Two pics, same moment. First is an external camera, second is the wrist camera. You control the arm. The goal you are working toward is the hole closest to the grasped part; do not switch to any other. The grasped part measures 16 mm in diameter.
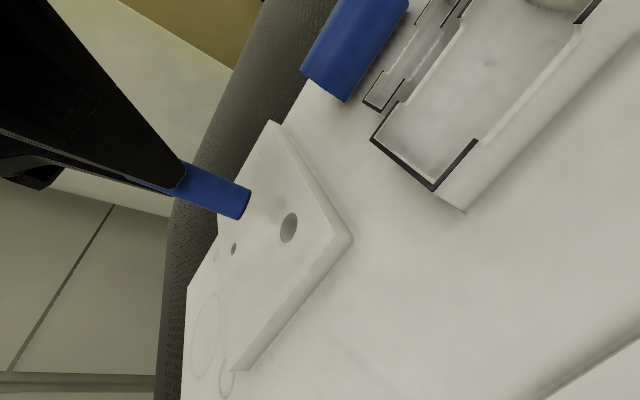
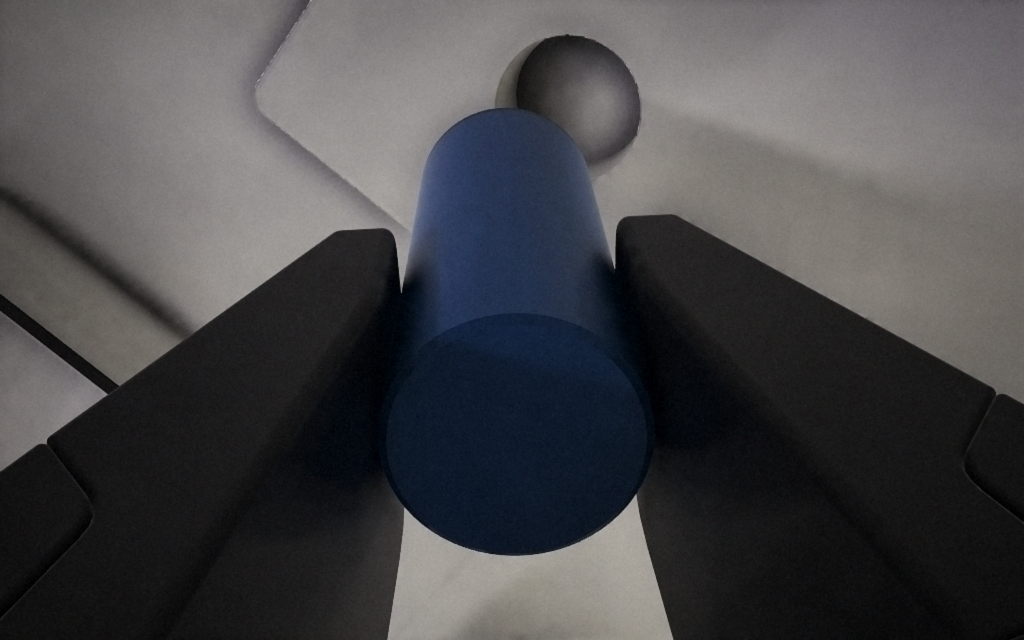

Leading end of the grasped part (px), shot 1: (244, 205)
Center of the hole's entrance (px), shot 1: (288, 227)
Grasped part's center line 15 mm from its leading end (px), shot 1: (214, 193)
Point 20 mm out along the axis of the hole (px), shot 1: (254, 217)
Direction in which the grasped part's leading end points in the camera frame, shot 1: [0.85, 0.39, 0.36]
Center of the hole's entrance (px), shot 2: (567, 110)
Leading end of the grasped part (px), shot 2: (505, 189)
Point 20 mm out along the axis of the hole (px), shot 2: (538, 137)
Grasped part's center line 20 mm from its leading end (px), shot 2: (509, 265)
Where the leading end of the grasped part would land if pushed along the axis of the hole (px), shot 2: (549, 143)
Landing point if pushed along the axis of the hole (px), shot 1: (291, 220)
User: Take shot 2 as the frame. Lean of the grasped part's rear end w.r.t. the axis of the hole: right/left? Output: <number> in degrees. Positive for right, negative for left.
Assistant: 12
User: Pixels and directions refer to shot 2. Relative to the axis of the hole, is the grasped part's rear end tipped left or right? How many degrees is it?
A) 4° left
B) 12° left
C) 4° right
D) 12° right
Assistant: D
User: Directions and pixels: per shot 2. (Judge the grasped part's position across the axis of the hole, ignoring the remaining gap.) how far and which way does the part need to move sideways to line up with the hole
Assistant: 2.0 mm right
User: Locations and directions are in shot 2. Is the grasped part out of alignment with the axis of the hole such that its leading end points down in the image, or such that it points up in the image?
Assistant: Up
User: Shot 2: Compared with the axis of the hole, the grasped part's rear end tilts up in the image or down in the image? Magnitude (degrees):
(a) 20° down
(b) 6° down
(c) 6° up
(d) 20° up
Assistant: b
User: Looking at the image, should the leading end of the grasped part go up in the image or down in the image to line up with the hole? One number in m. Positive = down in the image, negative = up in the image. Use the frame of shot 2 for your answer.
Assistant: -0.0039
